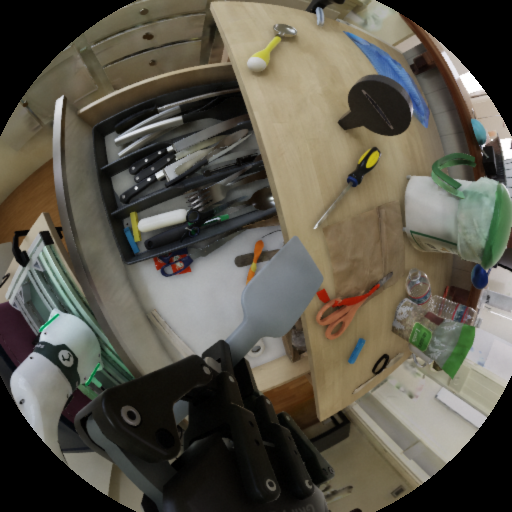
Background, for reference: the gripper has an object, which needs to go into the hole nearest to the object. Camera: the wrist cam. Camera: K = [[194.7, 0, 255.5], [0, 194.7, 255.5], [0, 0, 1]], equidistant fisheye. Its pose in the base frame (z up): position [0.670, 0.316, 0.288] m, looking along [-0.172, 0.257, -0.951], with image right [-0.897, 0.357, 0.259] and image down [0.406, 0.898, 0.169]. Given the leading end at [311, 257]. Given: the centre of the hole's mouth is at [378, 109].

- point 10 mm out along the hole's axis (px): [377, 112]
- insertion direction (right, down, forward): [0.56, -0.83, 0.00]
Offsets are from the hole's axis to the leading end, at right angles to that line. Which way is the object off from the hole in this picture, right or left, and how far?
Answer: Right, 14.1 mm
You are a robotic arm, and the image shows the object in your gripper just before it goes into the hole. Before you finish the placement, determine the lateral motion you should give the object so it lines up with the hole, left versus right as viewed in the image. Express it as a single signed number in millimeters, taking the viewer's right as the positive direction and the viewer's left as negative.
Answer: -14.1 mm
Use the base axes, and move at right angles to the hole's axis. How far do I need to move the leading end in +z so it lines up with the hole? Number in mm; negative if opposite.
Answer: -7.0
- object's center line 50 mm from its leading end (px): [278, 299]
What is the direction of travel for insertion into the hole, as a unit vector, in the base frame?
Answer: [-0.84, -0.55, 0.00]
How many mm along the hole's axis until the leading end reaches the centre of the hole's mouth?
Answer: Unclear at this size: roughly 222 to 254 mm. A closer look would settle it.
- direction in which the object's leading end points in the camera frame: [0.64, -0.66, 0.39]
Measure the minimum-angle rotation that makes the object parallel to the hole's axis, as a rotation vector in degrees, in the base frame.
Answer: [-10, 16, 16]
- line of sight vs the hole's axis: 34.1°
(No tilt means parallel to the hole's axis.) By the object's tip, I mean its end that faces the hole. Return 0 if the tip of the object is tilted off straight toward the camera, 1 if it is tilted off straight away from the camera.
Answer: 1
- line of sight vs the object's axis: 56.7°
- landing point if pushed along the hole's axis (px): [387, 114]
